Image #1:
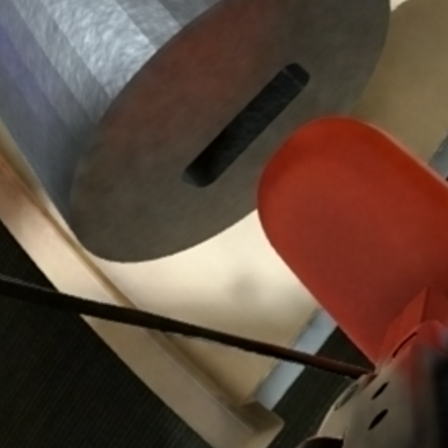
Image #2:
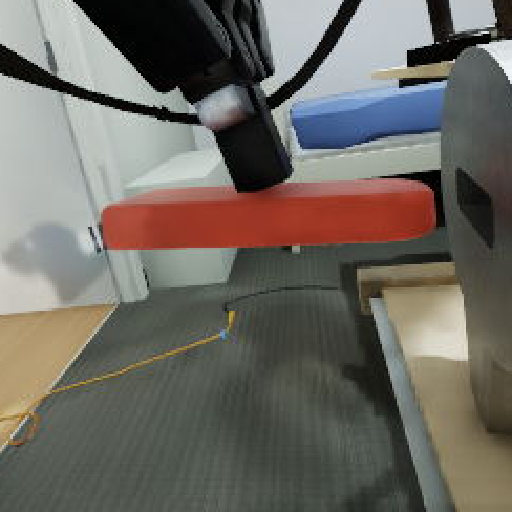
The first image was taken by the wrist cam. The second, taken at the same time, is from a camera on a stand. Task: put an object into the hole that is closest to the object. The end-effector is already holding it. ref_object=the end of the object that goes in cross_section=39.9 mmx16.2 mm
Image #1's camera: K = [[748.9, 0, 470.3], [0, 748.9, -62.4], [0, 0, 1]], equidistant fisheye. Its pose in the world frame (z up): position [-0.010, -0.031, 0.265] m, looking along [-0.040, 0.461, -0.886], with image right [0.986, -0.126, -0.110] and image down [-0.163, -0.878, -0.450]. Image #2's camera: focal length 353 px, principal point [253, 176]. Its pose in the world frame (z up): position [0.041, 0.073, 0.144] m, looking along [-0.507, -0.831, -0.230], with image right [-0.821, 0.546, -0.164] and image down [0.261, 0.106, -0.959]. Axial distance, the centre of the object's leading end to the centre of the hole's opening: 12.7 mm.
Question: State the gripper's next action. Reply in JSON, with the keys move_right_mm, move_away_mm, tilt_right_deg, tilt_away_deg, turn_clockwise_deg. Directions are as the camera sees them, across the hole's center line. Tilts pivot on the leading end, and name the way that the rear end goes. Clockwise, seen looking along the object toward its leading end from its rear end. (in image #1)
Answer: {"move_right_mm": -3.9, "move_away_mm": 2.0, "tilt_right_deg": 0, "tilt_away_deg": 1, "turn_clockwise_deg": 8}

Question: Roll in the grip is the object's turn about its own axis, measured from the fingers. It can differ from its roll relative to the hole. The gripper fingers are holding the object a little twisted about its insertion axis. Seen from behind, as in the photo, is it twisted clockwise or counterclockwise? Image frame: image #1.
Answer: Counterclockwise

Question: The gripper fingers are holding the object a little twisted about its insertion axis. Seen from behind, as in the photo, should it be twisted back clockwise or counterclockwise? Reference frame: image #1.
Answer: Clockwise

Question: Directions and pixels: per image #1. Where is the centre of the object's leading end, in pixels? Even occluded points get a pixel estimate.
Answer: [289, 148]

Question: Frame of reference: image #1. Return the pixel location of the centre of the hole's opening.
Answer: [246, 127]

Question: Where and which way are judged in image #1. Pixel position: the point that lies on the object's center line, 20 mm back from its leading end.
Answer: [345, 206]

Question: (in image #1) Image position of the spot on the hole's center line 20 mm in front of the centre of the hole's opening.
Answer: [299, 183]

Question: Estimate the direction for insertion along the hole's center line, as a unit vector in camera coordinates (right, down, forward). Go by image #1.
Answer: [-0.74, -0.56, 0.38]

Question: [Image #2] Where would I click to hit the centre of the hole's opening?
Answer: [472, 202]

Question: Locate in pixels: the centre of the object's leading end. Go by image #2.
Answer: [433, 205]

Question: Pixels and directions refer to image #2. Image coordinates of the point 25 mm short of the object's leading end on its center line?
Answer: [356, 208]

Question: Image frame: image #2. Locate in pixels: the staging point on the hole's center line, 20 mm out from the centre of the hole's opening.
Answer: [408, 206]

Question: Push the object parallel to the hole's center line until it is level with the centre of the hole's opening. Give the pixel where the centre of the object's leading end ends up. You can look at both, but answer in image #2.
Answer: [476, 202]

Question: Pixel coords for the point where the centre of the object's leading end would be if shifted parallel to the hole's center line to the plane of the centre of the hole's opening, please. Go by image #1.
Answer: [255, 113]
